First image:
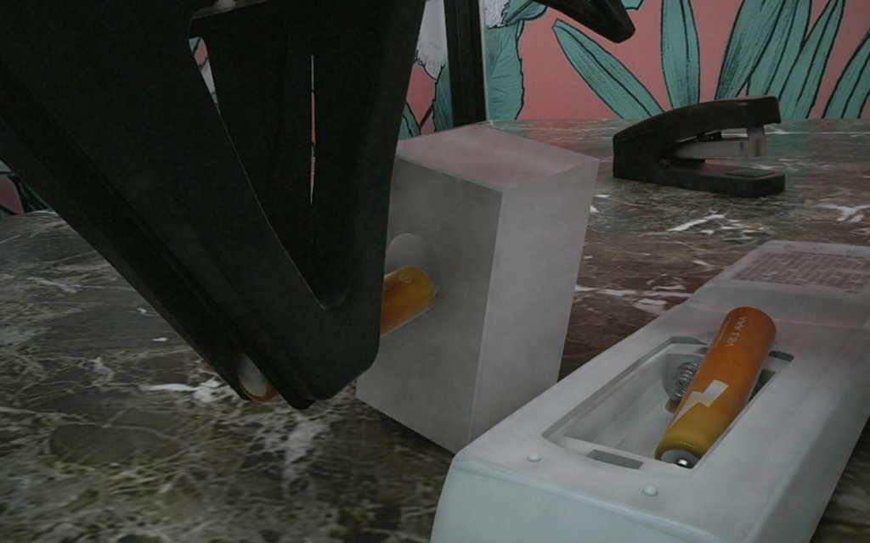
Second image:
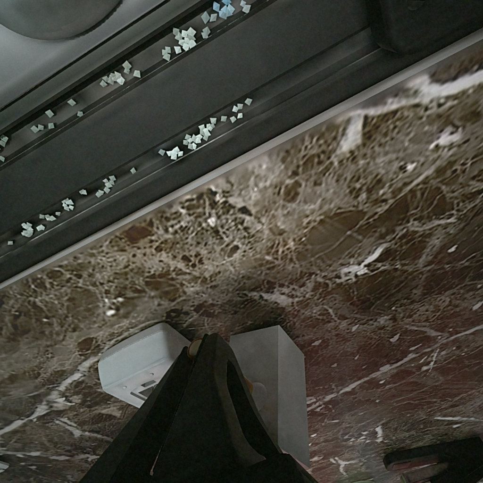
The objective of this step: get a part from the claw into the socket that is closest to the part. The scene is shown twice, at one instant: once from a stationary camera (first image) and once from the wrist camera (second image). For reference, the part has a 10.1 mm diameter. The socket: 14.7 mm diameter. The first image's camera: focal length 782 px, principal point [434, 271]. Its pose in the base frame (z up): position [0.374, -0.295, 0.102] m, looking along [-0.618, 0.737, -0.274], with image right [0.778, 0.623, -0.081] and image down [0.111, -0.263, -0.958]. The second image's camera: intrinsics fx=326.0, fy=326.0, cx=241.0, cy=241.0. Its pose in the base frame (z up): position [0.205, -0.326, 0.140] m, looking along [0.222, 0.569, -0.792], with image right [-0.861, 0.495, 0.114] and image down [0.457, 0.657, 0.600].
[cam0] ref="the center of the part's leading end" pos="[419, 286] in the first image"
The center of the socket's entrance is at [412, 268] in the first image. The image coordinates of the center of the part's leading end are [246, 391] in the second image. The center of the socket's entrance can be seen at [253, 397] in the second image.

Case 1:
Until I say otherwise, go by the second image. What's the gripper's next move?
Tilt the part's tail end 3° toward the viewer, pivoting on its leading end. Shift the part 4.2 mm toward the viewer. Then push it straight in.
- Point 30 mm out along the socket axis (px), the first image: [303, 312]
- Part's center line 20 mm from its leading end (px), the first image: [351, 322]
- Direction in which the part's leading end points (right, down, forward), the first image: [0.61, -0.32, 0.72]
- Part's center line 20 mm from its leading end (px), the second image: [225, 372]
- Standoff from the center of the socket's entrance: 1.9 mm
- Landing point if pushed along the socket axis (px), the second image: [247, 393]
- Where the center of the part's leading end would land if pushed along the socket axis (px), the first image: [425, 284]

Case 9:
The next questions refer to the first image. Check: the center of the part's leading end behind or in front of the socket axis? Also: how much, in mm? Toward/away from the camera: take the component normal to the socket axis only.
1.4 mm in front
